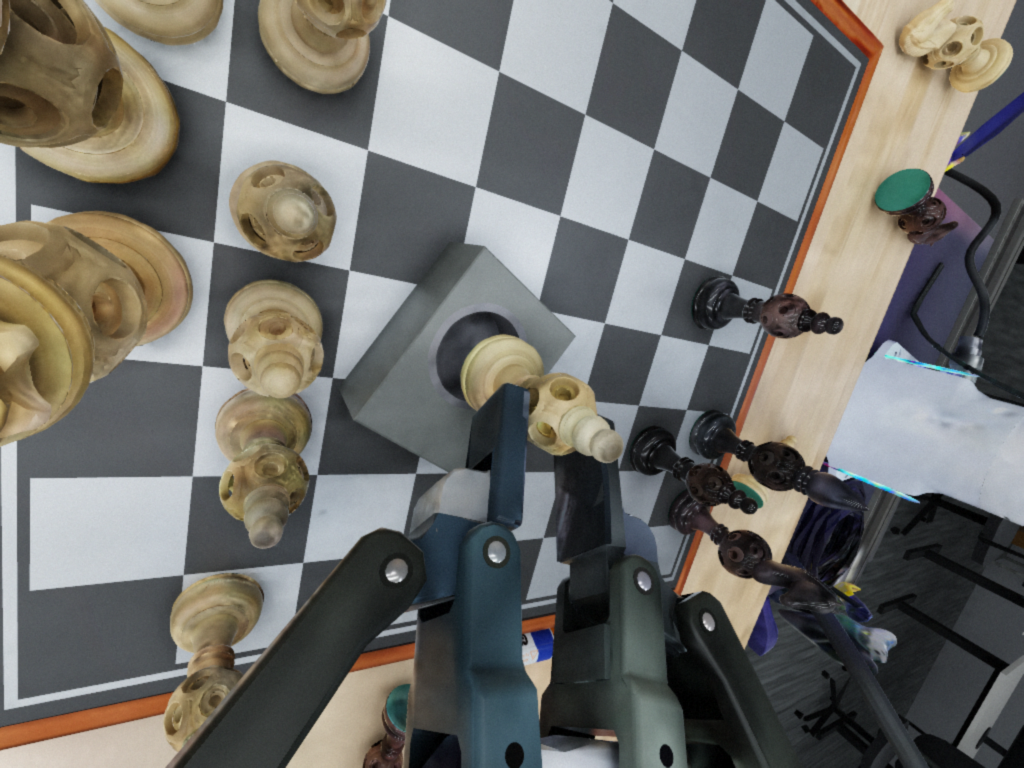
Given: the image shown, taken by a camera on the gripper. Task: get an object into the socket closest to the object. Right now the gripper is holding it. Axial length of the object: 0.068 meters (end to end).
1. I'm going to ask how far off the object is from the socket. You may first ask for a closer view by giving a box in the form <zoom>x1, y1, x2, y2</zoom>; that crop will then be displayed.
<zoom>400, 260, 680, 540</zoom>
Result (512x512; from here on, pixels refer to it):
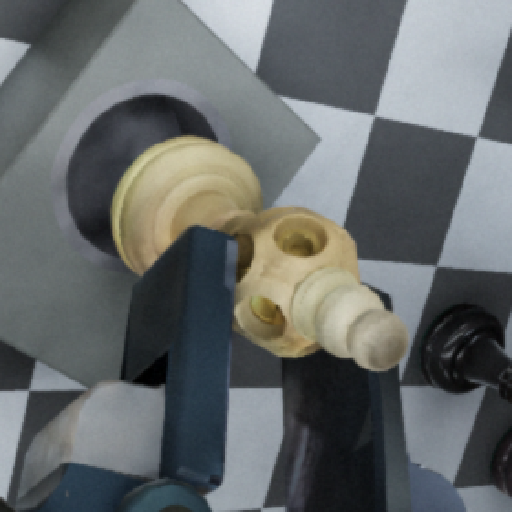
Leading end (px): (178, 209)
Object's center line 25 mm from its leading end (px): (238, 247)
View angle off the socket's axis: 28.5°
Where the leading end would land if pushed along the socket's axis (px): (173, 205)
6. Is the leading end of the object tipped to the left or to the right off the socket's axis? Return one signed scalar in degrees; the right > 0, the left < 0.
2.8
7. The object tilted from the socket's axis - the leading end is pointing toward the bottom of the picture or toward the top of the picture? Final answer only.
Down
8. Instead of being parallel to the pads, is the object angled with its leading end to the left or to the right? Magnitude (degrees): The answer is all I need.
7.6° left
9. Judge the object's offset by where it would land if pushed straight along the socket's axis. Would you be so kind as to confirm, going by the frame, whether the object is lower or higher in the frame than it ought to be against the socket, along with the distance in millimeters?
Lower, 6.1 mm
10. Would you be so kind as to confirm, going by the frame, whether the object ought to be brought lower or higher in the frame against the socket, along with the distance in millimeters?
Higher, 6.1 mm
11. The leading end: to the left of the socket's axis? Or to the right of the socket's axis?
Right
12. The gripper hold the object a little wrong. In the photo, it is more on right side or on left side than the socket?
Right side
